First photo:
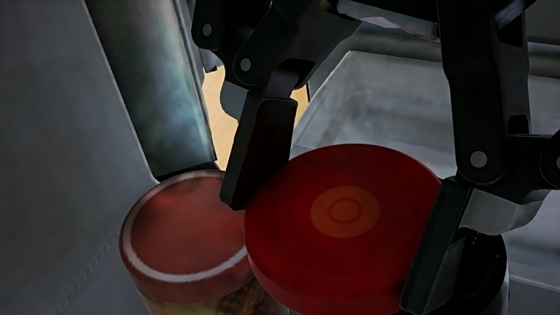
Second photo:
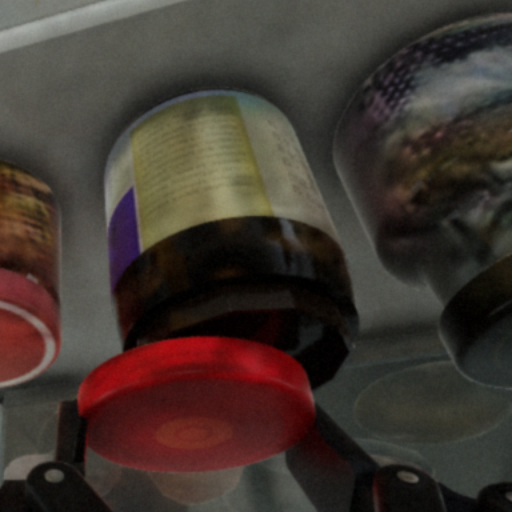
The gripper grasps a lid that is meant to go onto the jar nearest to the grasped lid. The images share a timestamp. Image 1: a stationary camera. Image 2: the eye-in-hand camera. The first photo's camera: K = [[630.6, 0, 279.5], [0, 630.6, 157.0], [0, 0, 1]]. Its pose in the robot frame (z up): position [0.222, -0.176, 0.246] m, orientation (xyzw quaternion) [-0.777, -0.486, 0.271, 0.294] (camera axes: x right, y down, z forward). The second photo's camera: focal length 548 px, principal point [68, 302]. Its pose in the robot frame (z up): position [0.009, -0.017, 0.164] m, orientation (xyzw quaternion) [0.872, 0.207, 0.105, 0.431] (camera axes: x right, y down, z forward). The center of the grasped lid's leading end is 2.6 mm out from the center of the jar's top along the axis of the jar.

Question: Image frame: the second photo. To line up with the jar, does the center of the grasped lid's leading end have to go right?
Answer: Yes
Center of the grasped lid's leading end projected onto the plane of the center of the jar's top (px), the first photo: [348, 239]
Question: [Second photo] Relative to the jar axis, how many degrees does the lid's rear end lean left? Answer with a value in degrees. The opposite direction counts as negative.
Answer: 1
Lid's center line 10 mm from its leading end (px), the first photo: [345, 212]
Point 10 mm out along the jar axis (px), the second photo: [248, 403]
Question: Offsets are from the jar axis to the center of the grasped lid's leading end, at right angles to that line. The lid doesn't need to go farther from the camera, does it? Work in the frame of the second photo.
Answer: No, it doesn't.
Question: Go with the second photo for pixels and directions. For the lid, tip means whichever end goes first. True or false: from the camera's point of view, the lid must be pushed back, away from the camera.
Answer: False
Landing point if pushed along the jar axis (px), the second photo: [187, 389]
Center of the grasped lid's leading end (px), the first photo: [348, 234]
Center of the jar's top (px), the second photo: [241, 370]
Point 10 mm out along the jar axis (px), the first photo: [401, 213]
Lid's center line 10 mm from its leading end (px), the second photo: [193, 430]
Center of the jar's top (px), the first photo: [401, 234]
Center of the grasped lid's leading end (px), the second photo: [189, 397]
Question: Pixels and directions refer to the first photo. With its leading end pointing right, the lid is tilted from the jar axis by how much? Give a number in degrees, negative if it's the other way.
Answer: 1
